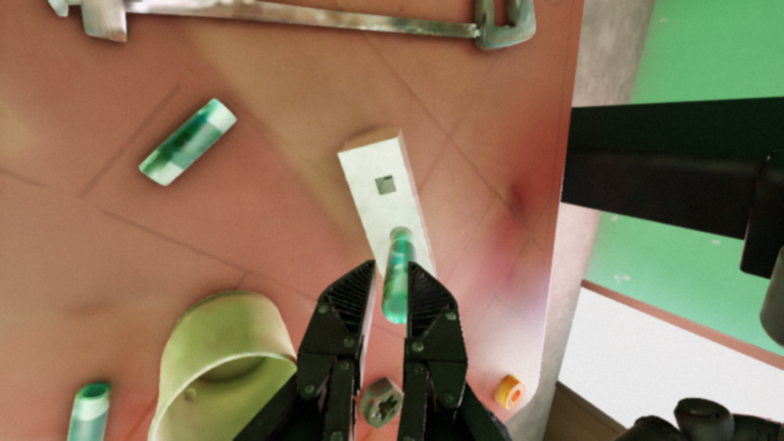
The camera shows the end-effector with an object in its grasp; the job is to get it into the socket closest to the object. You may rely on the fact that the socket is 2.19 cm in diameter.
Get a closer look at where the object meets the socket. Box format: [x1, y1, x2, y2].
[320, 190, 470, 340]
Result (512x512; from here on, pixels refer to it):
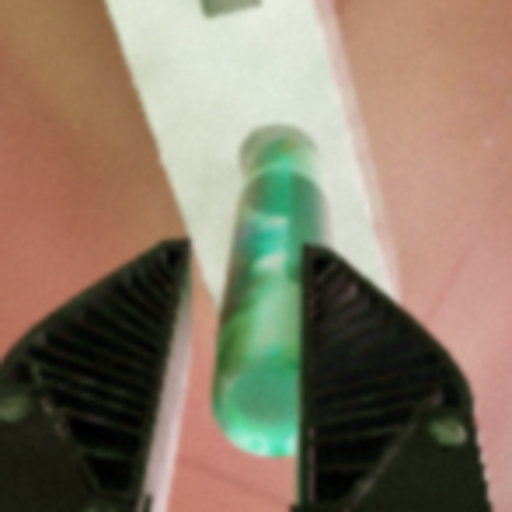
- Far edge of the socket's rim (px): (275, 194)
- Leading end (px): (286, 173)
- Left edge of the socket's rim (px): (238, 155)
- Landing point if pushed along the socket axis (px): (291, 118)
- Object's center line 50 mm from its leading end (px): (280, 274)

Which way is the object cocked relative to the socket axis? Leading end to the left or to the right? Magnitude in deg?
Left, 1 degree
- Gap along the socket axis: 28.4 mm
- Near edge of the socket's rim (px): (282, 123)

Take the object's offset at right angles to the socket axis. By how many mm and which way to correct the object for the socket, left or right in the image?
2.3 mm left

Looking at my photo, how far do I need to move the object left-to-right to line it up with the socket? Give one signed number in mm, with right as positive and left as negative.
-2.3 mm

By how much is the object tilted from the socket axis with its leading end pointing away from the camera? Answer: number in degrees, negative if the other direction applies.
8

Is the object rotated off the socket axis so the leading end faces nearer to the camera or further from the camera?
Further

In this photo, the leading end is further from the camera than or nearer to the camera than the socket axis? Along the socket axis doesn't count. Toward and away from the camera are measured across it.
Nearer

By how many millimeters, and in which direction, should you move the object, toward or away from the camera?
12.9 mm away from the camera
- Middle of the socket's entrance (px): (278, 159)
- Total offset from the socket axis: 13.1 mm
